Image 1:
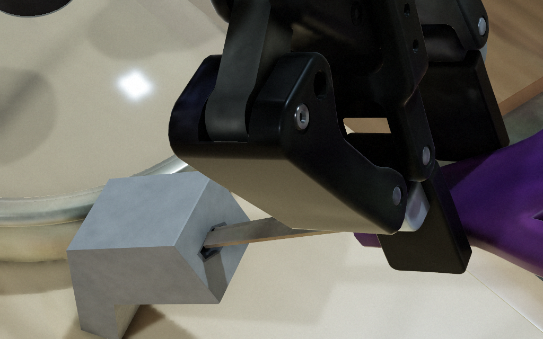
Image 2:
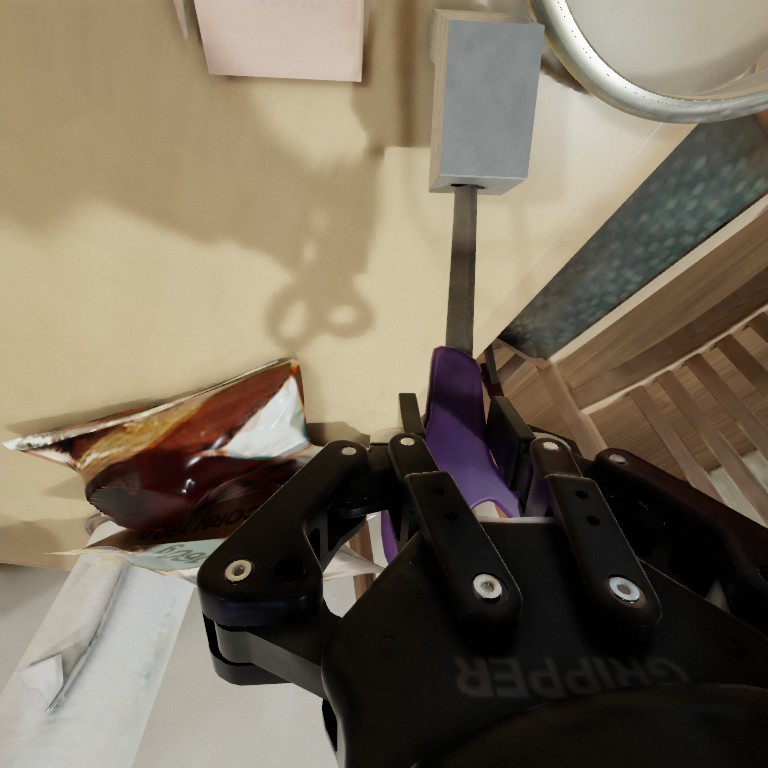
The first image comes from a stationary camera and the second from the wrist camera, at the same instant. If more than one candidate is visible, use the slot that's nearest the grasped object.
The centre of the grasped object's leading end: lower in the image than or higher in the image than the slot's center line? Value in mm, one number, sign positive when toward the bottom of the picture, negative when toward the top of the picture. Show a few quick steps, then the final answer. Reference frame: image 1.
Leading end at x=208, y=238, slot at x=214, y=242
Gap along the axis ≈ 0.5 mm
Pushed straight in, it lands at x=207, y=238
Its miss has a component of 4.2 px toward the top of the picture
Scale that way ≈ 3.06 px/mm
Offset = 4.2 / 3.06 = 1.4 mm
Answer: -1.4

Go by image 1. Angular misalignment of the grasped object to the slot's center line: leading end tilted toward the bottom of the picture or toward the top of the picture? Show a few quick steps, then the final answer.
Leading end at x=208, y=238
50 mm back along its center line: x=330, y=218
If it were straight, that would be at x=336, y=232
The difference has a component of 13.8 px toward the top of the picture
At about 3.33 px/mm, that's 13.8 / 3.33 = 4.1 mm
Its back end leans asin(4.1 / 50) = 5° that way, so its leading end points toward the bottom of the picture
Answer: down

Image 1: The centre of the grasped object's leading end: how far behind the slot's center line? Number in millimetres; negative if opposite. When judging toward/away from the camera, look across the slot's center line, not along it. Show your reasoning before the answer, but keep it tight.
Image 1: leading end at x=208, y=238, slot at x=214, y=242
Image 2: leading end at x=466, y=185, slot at x=467, y=186
Let g be the gap along the axis, d the offset away from image 1's camera, and s the offset downward in image 1
s ≈ -1.4 mm
In image 1 it looks -1.9 mm out along the axis: 0.78 g + 0.63 d = -1.9
In image 2 it looks -0.3 mm out along the axis: 0.98 g + 0.18 d + 0.1 s = -0.3
Solving: g = 0.5 mm, d = -3.6 mm
Answer: -3.6

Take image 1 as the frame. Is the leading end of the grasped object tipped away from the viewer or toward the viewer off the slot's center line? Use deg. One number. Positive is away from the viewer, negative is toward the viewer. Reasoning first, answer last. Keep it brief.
If it were straight, the grasped object would be seen about 51° from end-on
It's seen about 48° from end-on
Its back end leans 51 - 48 = 3° toward the viewer, so its leading end points away from the viewer
Answer: 3
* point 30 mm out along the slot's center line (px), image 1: x=288, y=239
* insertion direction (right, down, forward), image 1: [-0.80, 0.07, 0.59]
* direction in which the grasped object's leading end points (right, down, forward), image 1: [-0.76, 0.15, 0.63]
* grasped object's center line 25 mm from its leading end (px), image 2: x=463, y=251
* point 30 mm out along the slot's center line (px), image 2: x=461, y=263
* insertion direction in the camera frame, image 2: [0.03, -0.97, -0.26]
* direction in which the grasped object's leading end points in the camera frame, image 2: [0.00, -0.99, -0.16]
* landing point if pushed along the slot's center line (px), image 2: x=466, y=184
